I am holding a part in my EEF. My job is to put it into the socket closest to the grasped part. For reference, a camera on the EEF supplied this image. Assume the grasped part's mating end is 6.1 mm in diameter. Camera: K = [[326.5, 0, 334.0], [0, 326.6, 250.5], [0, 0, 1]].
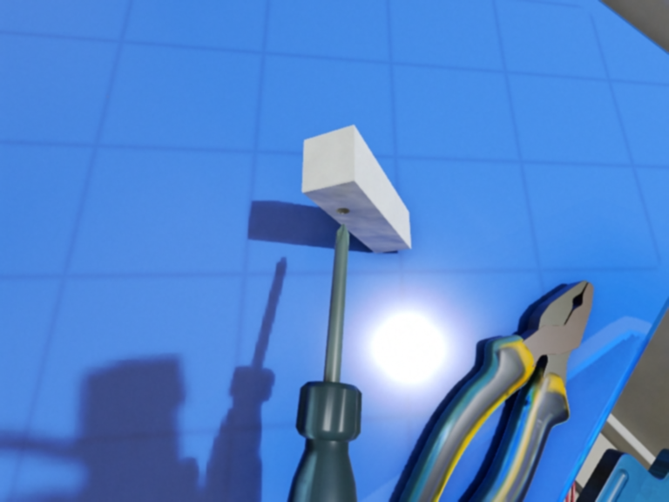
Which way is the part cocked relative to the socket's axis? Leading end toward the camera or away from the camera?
Away
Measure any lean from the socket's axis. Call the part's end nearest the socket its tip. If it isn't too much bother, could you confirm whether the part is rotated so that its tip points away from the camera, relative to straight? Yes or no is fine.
Yes
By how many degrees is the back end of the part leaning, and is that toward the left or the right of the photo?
4°, toward the left.
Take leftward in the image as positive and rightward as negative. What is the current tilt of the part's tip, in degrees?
-4°
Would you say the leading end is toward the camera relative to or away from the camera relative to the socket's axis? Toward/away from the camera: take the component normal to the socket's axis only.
Toward
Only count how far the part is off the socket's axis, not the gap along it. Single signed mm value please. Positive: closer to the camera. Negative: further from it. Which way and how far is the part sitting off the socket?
6.3
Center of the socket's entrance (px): (342, 211)
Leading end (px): (343, 224)
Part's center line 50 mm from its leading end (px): (335, 332)
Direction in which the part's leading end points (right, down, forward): [0.07, -0.87, 0.48]
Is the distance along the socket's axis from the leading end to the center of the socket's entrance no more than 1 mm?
No
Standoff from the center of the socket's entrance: 9.8 mm
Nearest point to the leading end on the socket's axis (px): (342, 229)
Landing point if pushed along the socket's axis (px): (343, 205)
